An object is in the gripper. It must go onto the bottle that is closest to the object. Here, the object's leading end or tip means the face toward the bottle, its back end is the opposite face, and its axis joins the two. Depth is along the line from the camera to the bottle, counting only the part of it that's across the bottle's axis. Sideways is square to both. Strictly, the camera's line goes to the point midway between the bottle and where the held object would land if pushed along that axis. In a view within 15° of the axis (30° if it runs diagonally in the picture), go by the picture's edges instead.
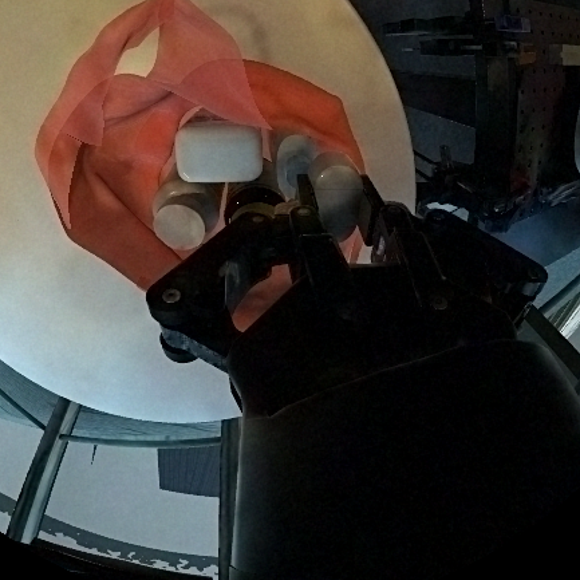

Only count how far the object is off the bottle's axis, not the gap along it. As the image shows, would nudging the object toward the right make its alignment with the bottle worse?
Yes

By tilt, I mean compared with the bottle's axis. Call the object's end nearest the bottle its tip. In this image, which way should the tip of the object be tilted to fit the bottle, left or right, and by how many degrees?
Left, 5 degrees

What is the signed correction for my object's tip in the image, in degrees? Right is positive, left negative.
-5°
